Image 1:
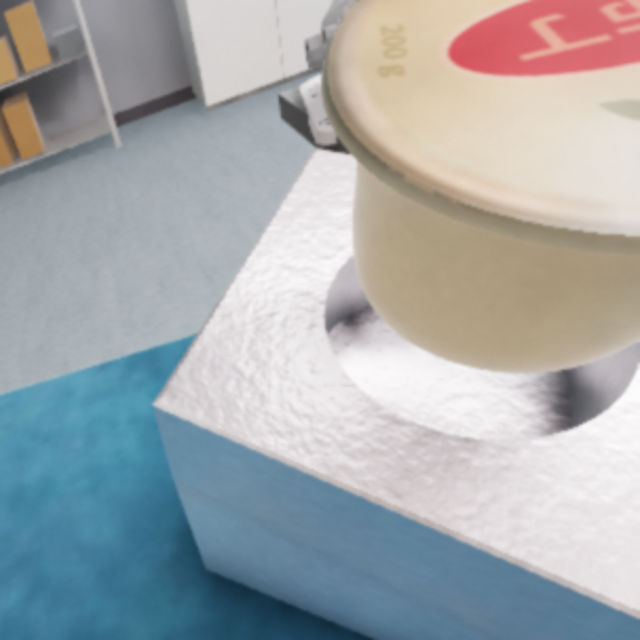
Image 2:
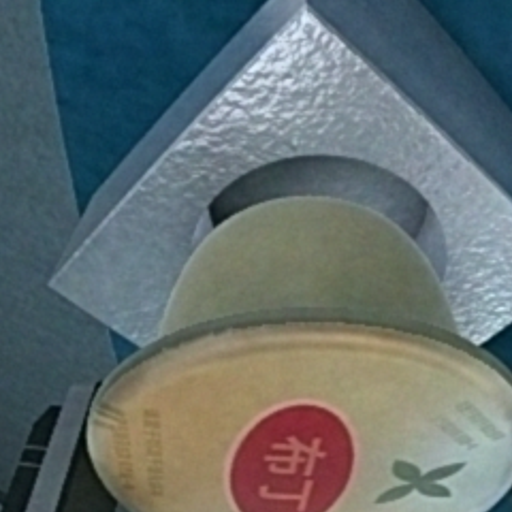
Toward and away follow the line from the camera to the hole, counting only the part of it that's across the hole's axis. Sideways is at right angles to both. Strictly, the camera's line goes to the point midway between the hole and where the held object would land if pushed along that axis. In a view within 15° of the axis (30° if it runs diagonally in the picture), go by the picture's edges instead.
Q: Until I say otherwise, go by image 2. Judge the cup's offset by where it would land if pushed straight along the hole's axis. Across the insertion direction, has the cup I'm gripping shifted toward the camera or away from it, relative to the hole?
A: It has shifted toward the camera.
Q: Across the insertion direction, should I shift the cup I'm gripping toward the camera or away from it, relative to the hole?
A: I should shift it away from the camera.
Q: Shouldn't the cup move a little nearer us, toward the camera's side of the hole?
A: No
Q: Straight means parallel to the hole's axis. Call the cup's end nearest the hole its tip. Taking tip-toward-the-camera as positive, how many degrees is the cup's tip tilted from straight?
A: 2 degrees
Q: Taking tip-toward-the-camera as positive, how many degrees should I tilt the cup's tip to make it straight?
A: -2 degrees
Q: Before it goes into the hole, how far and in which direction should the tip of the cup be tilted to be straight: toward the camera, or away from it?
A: 2° away from the camera
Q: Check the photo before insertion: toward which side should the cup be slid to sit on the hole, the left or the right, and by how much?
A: The right, 2.8 mm
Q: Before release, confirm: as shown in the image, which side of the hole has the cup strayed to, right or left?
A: Left
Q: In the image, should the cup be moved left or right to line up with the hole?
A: Right
